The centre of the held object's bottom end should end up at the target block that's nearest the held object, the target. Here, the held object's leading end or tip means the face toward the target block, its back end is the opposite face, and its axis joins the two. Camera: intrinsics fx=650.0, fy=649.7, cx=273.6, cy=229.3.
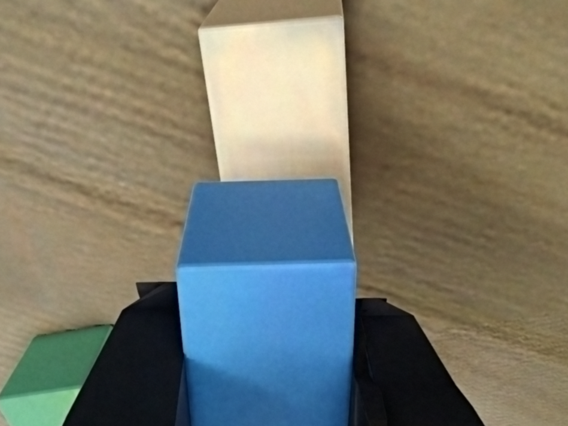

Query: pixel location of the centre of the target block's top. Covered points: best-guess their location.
(282, 159)

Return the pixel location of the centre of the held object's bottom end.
(270, 305)

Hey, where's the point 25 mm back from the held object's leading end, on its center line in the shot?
(271, 392)

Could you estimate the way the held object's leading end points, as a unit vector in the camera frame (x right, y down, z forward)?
[-0.01, -0.50, 0.87]

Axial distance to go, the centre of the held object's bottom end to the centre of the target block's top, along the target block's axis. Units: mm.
24.7 mm

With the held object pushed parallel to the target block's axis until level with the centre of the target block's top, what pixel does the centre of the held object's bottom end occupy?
(278, 243)

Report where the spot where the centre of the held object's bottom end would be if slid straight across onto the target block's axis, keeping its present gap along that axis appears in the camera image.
(275, 213)

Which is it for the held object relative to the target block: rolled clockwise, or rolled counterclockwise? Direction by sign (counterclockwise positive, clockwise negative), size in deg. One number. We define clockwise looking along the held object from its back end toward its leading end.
-5

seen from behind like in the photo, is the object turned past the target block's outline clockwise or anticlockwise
clockwise

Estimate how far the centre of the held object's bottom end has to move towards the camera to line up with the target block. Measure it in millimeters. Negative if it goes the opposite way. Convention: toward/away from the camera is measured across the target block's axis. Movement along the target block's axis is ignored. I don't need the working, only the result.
21.7

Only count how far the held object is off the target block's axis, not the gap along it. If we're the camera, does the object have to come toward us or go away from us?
toward us
